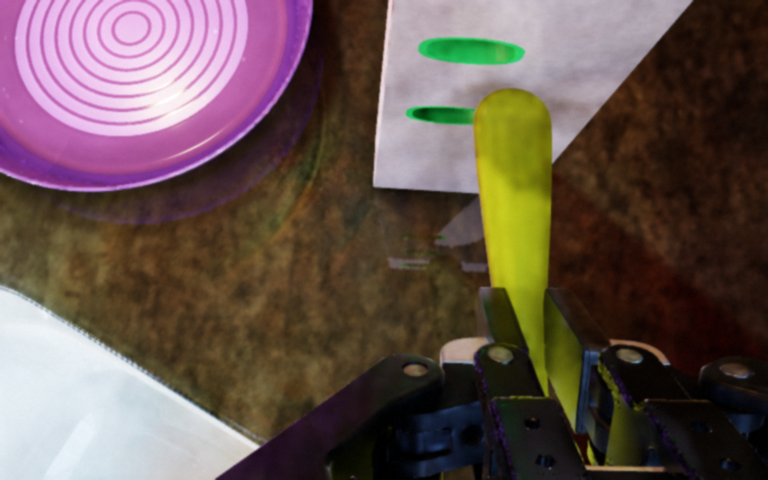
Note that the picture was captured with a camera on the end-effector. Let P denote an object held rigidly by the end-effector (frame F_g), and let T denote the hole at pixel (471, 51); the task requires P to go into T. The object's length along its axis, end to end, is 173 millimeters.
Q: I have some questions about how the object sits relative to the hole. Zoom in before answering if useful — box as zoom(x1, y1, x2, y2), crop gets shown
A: zoom(330, 0, 730, 400)
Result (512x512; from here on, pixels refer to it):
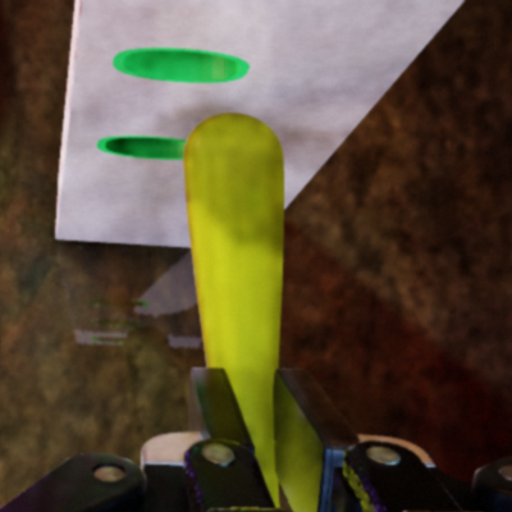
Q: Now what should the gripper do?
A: Tilt the object's tail end 7° closer to the camera, pivoting on its leading end. Shift the object 11.1 mm left and 14.6 mm closer to the camera. Then push it straight in.
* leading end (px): (231, 113)
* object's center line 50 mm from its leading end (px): (239, 328)
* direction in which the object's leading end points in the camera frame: [-0.01, -0.99, 0.14]
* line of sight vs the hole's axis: 58°
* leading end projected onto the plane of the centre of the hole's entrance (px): (231, 98)
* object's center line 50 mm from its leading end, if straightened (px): (232, 323)
